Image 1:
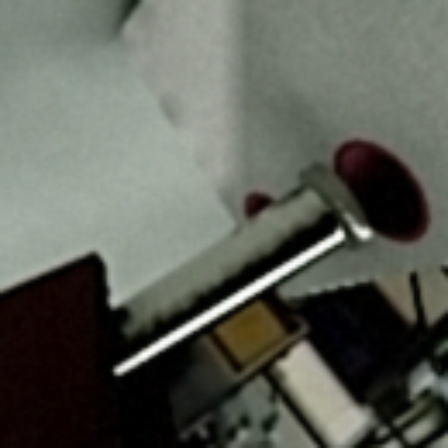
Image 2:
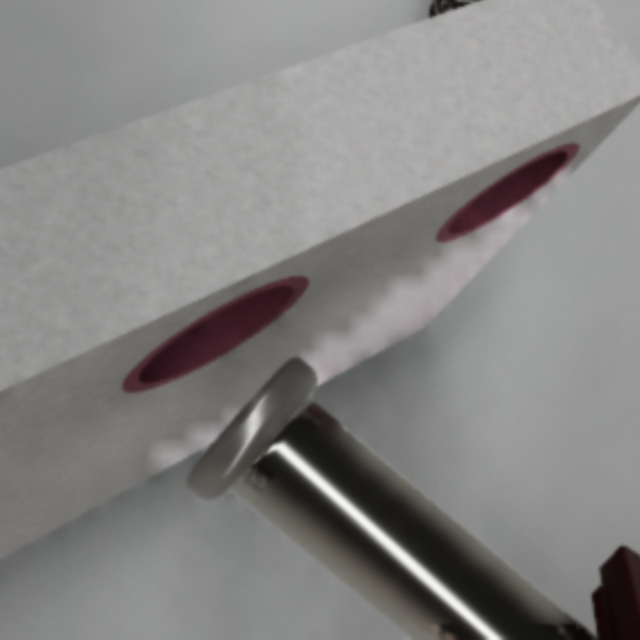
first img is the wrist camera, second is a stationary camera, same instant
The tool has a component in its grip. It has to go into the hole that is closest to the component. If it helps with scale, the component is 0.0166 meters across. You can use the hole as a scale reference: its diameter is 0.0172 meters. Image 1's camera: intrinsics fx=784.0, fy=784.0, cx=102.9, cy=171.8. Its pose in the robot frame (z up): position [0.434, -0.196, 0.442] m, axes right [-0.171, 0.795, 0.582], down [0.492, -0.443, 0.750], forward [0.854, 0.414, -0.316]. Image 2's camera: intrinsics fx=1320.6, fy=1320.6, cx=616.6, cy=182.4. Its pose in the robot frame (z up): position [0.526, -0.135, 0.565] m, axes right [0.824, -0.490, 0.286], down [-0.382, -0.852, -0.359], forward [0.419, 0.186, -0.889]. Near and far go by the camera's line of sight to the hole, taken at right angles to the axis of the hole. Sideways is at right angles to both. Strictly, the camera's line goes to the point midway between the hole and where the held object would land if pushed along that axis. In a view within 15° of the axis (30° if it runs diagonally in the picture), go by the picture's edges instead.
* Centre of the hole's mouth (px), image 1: [379, 191]
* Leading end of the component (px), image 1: [343, 200]
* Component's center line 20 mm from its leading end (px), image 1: [243, 265]
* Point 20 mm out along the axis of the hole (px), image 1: [295, 251]
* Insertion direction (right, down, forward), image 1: [0.81, -0.49, 0.34]
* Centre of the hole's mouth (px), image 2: [218, 334]
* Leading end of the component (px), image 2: [238, 417]
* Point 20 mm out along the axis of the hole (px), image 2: [323, 503]
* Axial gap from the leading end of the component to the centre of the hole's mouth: 8.0 mm
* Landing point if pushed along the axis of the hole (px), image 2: [197, 351]
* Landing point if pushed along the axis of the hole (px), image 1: [376, 177]

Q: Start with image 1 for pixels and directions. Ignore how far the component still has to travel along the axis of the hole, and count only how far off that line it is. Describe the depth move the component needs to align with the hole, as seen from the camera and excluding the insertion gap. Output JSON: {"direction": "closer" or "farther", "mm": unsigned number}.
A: {"direction": "farther", "mm": 2.1}

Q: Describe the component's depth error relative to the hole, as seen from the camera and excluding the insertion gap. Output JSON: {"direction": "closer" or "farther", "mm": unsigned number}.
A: {"direction": "closer", "mm": 2.1}

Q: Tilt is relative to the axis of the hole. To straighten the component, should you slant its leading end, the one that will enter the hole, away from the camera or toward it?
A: away

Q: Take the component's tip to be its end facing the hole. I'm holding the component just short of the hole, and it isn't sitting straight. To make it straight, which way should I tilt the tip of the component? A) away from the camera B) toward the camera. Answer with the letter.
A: A

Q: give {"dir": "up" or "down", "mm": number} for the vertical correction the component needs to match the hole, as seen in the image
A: {"dir": "down", "mm": 2.3}
